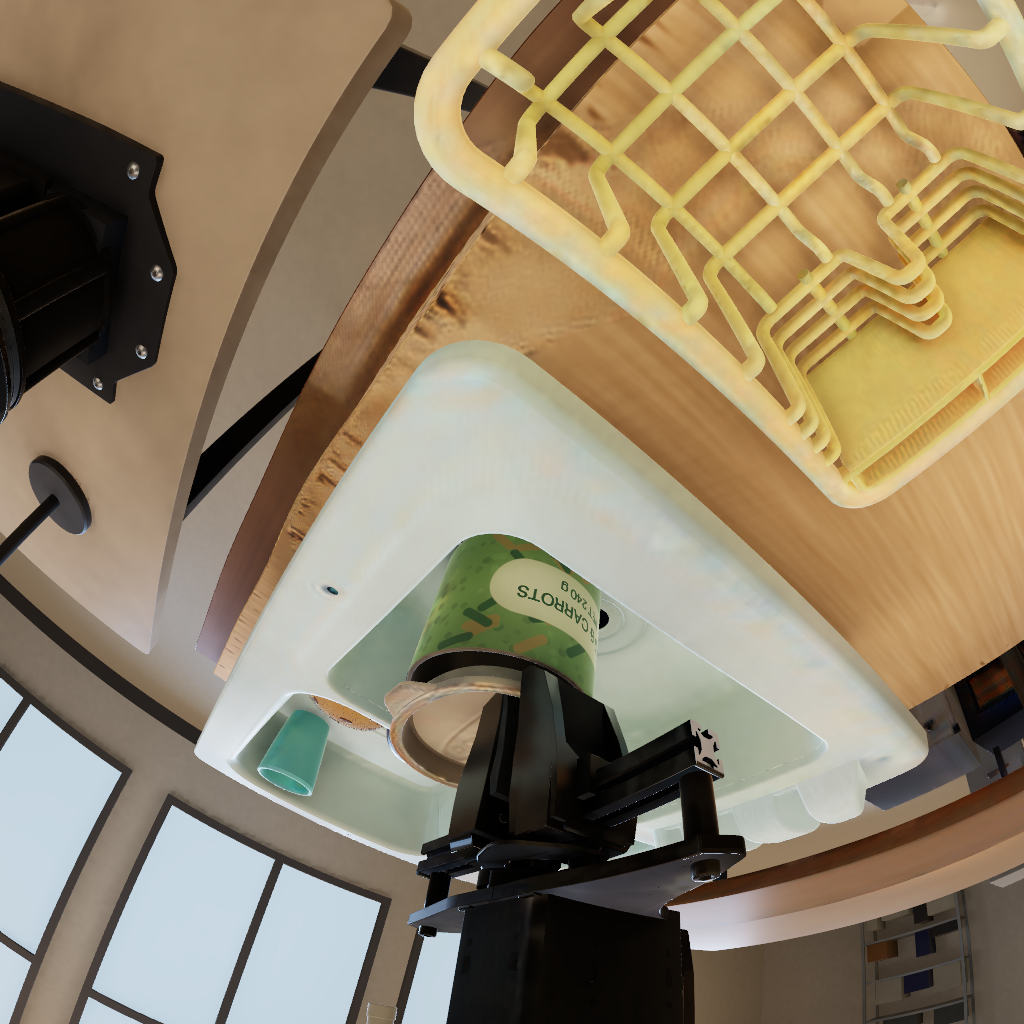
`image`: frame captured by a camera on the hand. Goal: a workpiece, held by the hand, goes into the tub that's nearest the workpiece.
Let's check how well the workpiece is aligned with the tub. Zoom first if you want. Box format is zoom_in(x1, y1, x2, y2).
zoom_in(380, 530, 680, 830)
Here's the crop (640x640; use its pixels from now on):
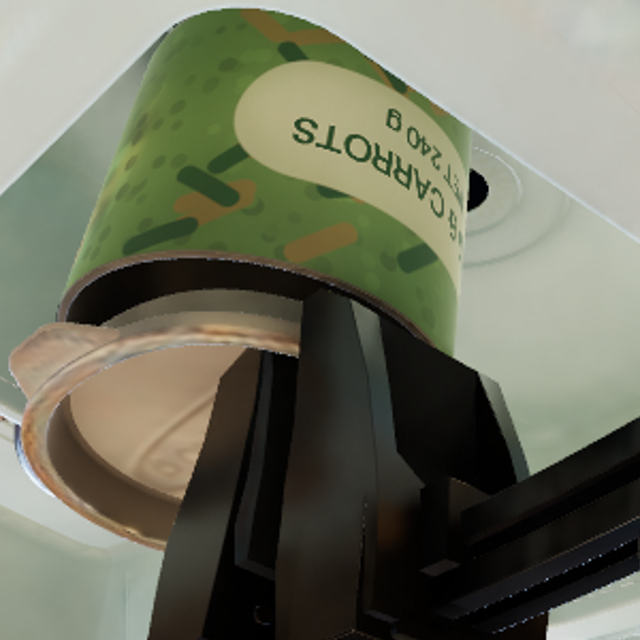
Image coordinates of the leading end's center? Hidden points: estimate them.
[237, 412]
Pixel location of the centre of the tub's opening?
[249, 373]
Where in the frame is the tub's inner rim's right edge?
[435, 411]
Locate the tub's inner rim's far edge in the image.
[230, 453]
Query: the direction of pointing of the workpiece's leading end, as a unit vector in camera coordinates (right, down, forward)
[0.07, -0.52, 0.85]
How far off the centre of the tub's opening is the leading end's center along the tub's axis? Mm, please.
7 mm
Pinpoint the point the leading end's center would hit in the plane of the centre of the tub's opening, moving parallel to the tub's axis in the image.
[246, 373]
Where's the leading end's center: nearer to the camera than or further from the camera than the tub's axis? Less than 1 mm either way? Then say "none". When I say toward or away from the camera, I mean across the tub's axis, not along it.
none
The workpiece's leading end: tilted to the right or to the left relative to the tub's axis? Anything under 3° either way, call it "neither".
left
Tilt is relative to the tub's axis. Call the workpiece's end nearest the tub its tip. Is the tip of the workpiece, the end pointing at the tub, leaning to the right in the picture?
No
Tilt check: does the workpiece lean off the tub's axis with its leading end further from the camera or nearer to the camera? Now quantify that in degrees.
7° further
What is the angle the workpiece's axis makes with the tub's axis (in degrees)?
9
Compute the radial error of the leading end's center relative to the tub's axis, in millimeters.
0
